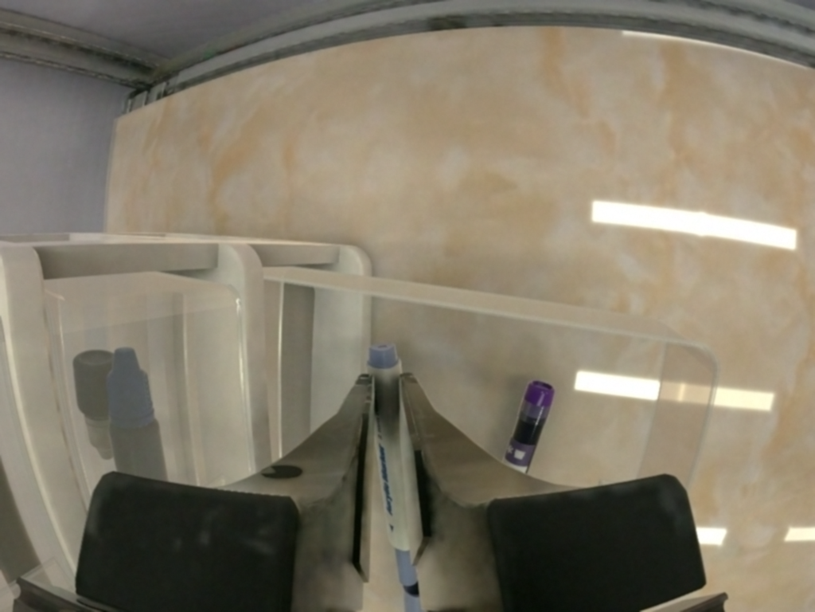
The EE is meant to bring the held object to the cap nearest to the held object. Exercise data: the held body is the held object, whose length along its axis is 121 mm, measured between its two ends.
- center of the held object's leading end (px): [408, 579]
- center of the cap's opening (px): [416, 587]
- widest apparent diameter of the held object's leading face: 19 px
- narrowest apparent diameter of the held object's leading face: 13 px
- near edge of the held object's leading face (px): [408, 585]
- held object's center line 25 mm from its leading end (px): [404, 545]
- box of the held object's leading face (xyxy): [399, 572, 417, 585]
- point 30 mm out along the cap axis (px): [415, 543]
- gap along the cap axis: 4.4 mm
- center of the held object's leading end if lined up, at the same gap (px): [415, 582]
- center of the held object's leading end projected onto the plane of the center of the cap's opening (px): [408, 584]
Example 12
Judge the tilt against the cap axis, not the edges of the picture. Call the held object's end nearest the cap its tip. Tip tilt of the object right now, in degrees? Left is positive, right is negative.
-3°
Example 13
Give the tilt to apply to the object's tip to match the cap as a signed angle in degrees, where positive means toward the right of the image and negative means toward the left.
-3°
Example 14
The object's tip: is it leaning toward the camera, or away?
away
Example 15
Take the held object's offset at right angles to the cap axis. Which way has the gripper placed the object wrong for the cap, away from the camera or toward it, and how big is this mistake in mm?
Away from the camera, 2.4 mm.
